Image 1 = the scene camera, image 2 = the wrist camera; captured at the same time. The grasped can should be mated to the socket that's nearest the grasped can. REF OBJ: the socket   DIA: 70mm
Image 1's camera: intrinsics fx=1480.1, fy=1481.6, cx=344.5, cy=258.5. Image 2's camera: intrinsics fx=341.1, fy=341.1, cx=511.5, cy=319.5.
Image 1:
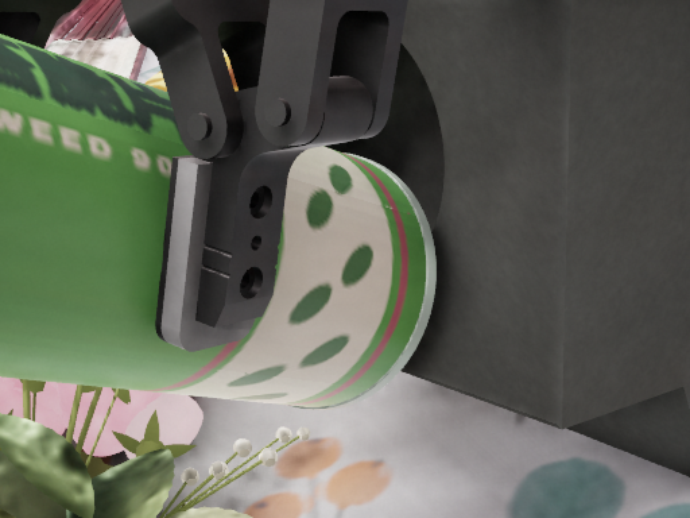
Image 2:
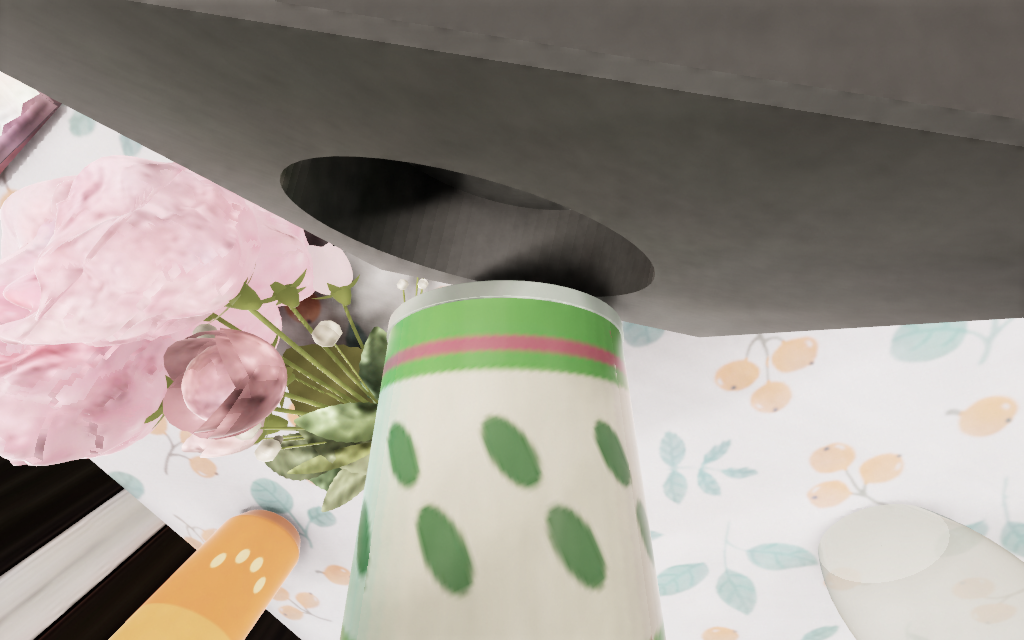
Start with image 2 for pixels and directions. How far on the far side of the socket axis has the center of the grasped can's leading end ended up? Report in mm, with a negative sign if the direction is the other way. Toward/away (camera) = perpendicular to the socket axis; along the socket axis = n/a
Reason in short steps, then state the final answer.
Image 2: leading end at (505, 338), socket at (476, 254)
Image 1: leading end at (326, 281), socket at (352, 149)
Let g be the gap along the axis, d the offset away from image 2's camera, and s the offset to the right in image 2
s ≈ 11.6 mm
In image 2 it looks 21.8 mm out along the axis: 0.97 g + 0.23 d - 0.02 s = 21.8
In image 1 it looks 32.3 mm across the axis (down is positive): 0.93 d + 0.36 s = 32.3
Solving: g = 15.5 mm, d = 30.2 mm
Answer: +30.2

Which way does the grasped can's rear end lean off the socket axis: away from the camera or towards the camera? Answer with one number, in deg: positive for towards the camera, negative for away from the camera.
+22

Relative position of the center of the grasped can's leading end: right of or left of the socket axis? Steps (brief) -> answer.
Leading end at (505, 338), socket at (476, 254)
Gap along the axis ≈ 15.6 mm
Pushed straight in, it lands at (517, 287)
Its miss has a component of 45.5 px right
Scale that way ≈ 3.93 px/mm
Offset = 45.5 / 3.93 = 11.6 mm
Answer: Right

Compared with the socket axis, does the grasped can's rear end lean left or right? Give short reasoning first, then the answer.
Leading end at (505, 338)
50 mm back along its center line: (504, 536)
If it were straight, that would be at (467, 508)
The difference has a component of 33.5 px right
At about 3.81 px/mm, that's 33.5 / 3.81 = 8.8 mm
Its rear end leans asin(8.8 / 50) = 10° that way, so its leading end points left
Answer: Right
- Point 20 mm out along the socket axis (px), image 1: (292, 159)
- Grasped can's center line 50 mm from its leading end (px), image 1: (201, 253)
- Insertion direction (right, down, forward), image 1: [0.77, -0.17, 0.61]
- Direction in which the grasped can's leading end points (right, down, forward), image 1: [0.57, 0.14, 0.81]
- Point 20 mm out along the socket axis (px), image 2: (455, 347)
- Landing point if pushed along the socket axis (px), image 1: (372, 270)

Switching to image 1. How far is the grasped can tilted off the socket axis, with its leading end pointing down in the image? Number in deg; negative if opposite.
+16
